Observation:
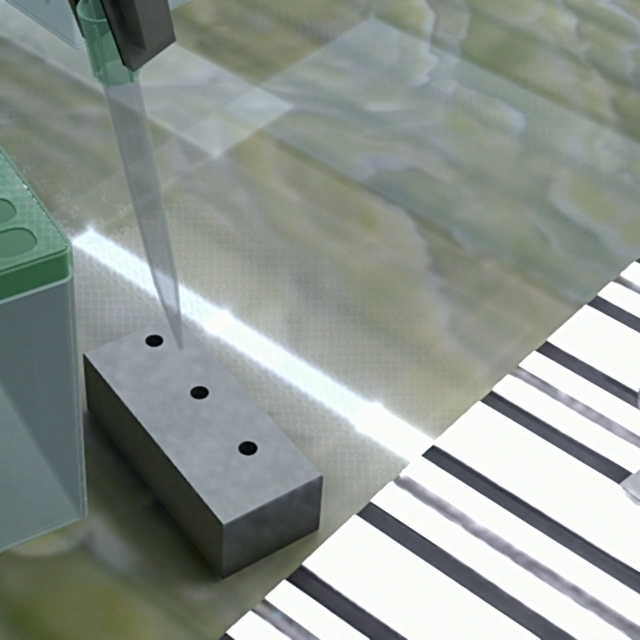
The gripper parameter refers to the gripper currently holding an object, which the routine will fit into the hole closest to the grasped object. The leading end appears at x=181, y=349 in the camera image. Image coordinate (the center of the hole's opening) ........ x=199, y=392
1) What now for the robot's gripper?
Swing the object's top 7.6° right and 5.1° away from the camera, pivoting on its leading end. Move the object 6 mm right and 3 mm away from the camera. Then push it straight in.
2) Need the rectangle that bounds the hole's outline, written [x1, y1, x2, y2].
[189, 385, 209, 399]
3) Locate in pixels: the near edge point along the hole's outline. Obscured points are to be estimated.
x=199, y=399
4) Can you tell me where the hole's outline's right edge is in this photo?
x=209, y=392
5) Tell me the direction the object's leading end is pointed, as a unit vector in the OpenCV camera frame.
[0.08, 0.66, 0.75]
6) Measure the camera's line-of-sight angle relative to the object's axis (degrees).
41.3°
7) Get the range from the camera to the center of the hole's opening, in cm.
54.8 cm
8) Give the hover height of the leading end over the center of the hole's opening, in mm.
26 mm
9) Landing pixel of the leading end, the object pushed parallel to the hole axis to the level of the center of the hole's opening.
x=182, y=399
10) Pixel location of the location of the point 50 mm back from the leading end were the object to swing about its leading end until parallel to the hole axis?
x=179, y=242
